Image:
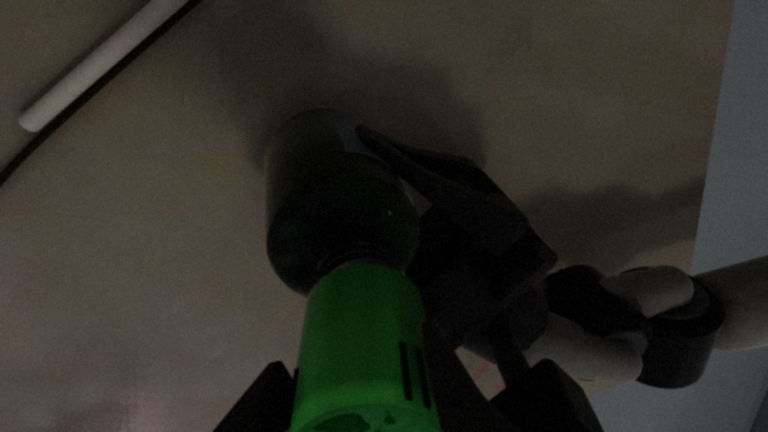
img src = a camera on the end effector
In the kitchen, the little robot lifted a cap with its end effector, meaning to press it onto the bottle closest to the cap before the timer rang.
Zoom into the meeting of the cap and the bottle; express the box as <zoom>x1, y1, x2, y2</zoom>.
<zoom>280, 162, 550, 432</zoom>
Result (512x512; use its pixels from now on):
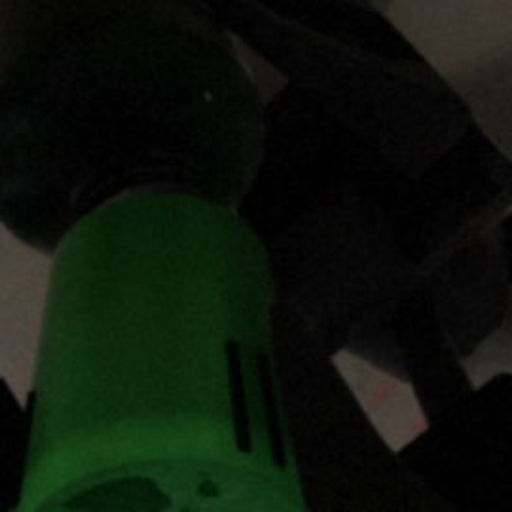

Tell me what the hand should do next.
Swing the cap's rear end 10° to the right and 6° further from the camera, pivoting on its leading end. Move the cap 1.6 mm further from the camera. Then slide it straight on.

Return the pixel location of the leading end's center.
[160, 280]

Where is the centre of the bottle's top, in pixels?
[150, 241]

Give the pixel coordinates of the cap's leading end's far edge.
[179, 356]

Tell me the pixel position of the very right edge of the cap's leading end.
[269, 261]

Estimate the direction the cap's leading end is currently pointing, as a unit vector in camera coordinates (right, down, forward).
[-0.06, -0.50, 0.87]

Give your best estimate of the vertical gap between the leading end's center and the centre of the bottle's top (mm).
10.9 mm

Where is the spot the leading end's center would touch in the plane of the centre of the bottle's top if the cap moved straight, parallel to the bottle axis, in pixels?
[147, 236]

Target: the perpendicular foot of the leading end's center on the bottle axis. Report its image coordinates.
[163, 286]
